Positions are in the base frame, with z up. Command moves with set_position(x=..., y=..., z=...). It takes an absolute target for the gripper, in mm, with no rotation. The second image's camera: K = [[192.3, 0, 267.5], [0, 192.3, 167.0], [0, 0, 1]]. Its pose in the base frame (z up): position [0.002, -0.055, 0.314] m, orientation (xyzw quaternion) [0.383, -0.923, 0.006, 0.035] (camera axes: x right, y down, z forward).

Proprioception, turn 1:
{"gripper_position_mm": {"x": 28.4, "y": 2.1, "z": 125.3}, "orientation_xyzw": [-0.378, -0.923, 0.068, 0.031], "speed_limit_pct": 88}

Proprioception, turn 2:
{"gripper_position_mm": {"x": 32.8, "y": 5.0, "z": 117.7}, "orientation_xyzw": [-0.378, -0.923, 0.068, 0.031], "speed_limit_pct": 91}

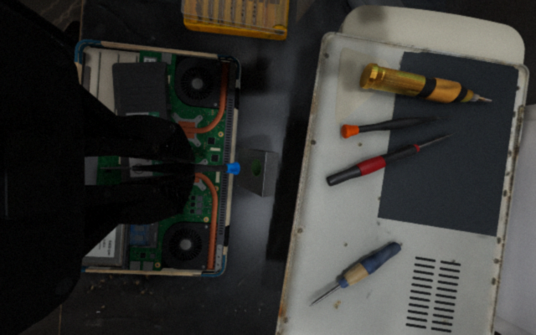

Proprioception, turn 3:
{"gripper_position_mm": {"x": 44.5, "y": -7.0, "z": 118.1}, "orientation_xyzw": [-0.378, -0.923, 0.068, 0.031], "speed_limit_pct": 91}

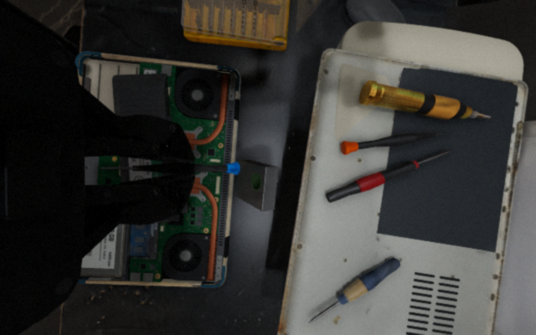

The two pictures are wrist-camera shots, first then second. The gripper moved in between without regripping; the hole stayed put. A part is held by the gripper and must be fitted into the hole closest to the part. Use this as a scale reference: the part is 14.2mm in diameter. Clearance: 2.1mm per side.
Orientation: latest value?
[-0.378, -0.923, 0.068, 0.031]
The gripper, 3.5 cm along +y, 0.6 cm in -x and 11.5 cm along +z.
set_position(x=38.5, y=28.0, z=233.1)
